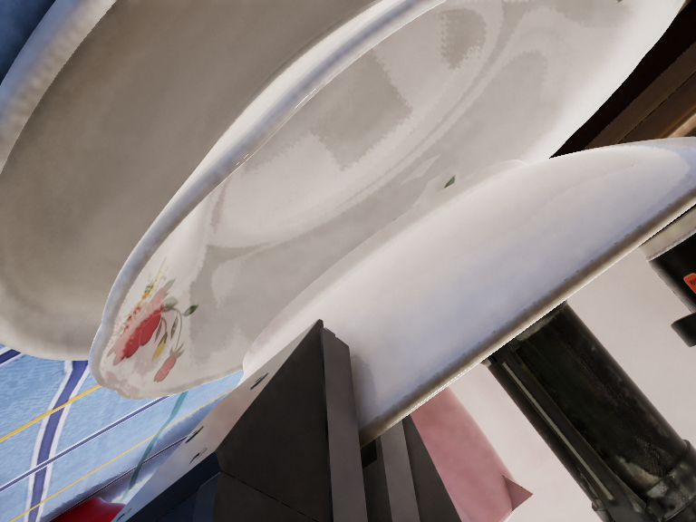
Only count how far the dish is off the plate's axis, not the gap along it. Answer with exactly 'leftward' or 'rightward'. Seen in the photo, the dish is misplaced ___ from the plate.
leftward
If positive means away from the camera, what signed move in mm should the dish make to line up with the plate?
-7.5 mm
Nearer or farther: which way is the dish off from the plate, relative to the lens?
Farther
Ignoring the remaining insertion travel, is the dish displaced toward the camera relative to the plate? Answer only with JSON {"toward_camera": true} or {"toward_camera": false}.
{"toward_camera": false}
